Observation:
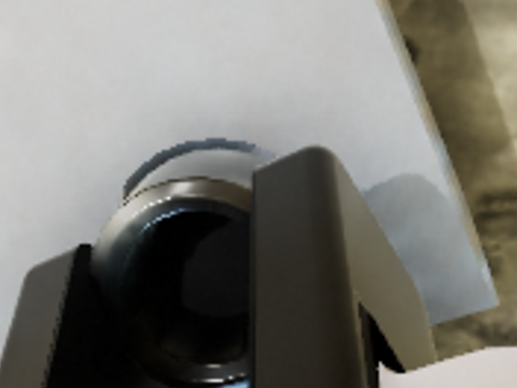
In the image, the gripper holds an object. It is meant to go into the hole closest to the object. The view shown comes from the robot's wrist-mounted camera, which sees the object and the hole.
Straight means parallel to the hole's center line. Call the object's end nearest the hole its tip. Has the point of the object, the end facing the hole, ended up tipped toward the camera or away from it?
Away from it

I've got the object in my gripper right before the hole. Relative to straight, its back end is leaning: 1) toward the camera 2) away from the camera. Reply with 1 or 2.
1

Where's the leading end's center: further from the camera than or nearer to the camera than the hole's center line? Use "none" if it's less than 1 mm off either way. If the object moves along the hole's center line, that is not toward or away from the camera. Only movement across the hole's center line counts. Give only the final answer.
nearer

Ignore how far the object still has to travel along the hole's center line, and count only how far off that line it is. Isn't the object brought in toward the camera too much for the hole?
Yes

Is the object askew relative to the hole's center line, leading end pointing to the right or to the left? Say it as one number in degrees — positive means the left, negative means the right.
-6

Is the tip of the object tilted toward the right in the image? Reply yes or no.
yes
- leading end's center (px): [220, 245]
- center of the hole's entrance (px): [219, 239]
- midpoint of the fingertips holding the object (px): [226, 281]
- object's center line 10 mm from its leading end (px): [200, 282]
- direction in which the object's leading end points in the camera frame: [0.21, -0.18, 0.96]

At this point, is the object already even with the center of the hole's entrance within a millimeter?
no
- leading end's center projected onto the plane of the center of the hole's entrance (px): [229, 204]
